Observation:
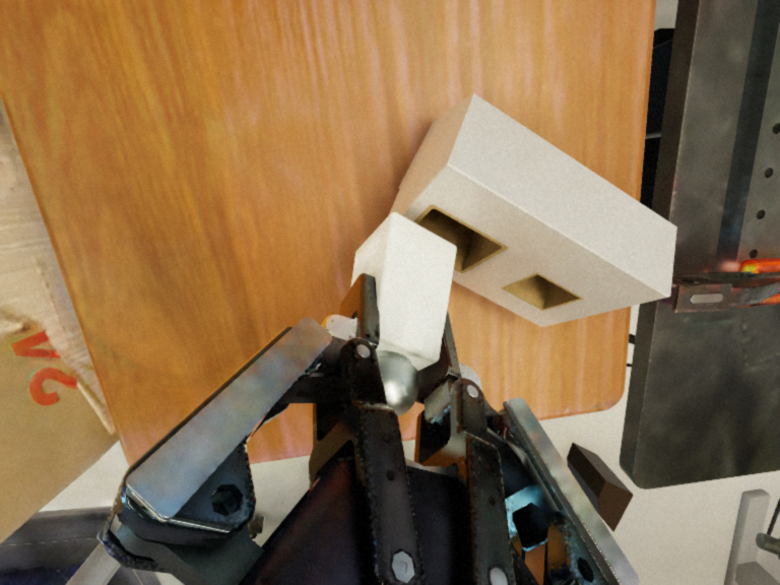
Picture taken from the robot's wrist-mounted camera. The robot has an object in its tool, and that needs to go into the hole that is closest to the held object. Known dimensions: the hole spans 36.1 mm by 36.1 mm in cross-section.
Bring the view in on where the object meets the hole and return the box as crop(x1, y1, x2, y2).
crop(240, 110, 570, 440)
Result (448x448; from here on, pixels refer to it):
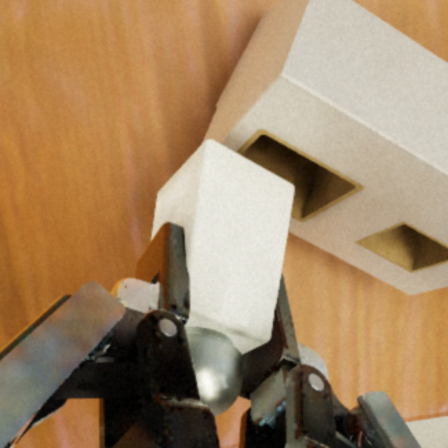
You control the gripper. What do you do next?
Tilt the object's rear end 10° left and 13° to the far side, pivoting on its leading end. Roll it 7° counterclockwise, as seen from its rear end. Move the object 18 mm right and 2 mm to the near side. Then push it straight in.
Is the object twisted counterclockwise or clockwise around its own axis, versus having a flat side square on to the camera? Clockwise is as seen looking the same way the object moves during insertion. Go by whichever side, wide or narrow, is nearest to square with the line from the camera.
Clockwise
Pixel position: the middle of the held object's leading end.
(224, 188)
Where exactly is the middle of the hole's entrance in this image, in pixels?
(283, 180)
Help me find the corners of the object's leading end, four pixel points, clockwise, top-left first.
(208, 135), (297, 184), (237, 231), (156, 191)
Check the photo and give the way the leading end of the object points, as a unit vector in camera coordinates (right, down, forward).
[0.14, -0.82, 0.56]
